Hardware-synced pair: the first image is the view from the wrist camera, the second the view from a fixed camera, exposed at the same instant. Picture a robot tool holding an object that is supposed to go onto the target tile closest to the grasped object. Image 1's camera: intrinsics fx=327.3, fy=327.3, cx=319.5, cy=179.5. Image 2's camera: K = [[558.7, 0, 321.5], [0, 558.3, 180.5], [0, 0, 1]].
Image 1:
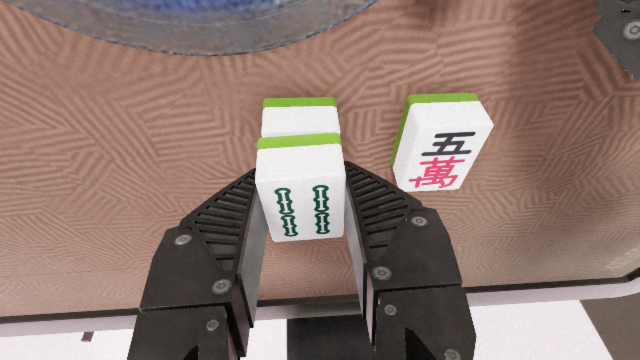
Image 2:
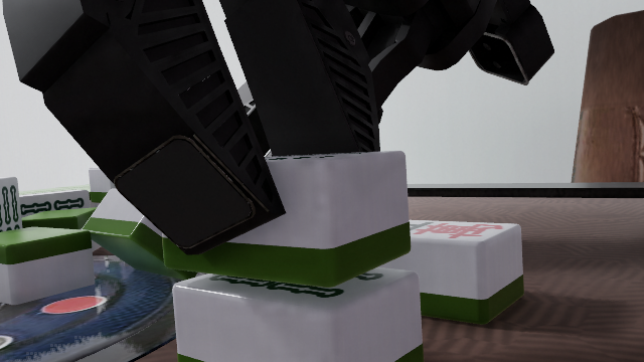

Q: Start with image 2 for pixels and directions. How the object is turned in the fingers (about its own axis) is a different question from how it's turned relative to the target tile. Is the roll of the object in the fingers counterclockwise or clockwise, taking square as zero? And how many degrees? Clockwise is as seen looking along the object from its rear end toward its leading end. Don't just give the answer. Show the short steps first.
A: Across its leading end, its midline runs from x=214, y=254 to x=378, y=269
Square in the fingers, that would run from x=214, y=254 to x=378, y=269
So it's rolled about 0°
So: 0°
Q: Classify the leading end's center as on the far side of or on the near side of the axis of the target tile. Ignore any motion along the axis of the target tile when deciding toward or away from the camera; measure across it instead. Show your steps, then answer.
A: Image 2: leading end at x=287, y=261, target tile at x=293, y=276
Image 1: leading end at x=302, y=170, target tile at x=301, y=168
Let g be the gap along the axis, d the offset away from image 2's camera, and s the offset to the right in image 2
s ≈ -1.0 mm
In image 2 it looks 3.7 mm out along the axis: 0.97 g + 0.23 d = 3.7
In image 1 it looks 0.5 mm across the axis (right is positive): 0.75 d + 0.66 s = 0.5
Solving: g = 3.4 mm, d = 1.5 mm
So: Far side
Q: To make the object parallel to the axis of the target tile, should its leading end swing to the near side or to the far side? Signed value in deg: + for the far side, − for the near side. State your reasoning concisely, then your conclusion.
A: If it were straight, the object would be seen about 78° from end-on
It's seen about 78° from end-on
Its rear end leans 78 - 78 = 0°
So: 0
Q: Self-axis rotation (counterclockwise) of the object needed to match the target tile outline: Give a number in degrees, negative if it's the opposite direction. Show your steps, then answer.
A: Across its leading end, its midline runs from x=214, y=254 to x=378, y=269
Matched to the target tile, that would run from x=219, y=253 to x=374, y=271
So it's rolled about 4° counterclockwise
So: -4
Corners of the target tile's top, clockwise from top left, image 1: x=260, y=131, x=341, y=129, x=334, y=196, x=270, y=198
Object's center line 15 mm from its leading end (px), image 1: x=303, y=195
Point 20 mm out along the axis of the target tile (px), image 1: x=303, y=200
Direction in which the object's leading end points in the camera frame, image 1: [-0.07, -0.77, 0.63]
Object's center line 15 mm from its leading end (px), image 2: x=283, y=199
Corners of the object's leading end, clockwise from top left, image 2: x=160, y=269, x=259, y=242, x=414, y=252, x=332, y=291
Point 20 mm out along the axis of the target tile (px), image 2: x=287, y=193
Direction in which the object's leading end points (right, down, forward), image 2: [0.06, 1.00, 0.07]
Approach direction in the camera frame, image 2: [0.06, 1.00, 0.07]
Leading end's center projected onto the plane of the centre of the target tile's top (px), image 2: x=288, y=275
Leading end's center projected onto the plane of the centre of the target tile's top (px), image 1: x=302, y=165
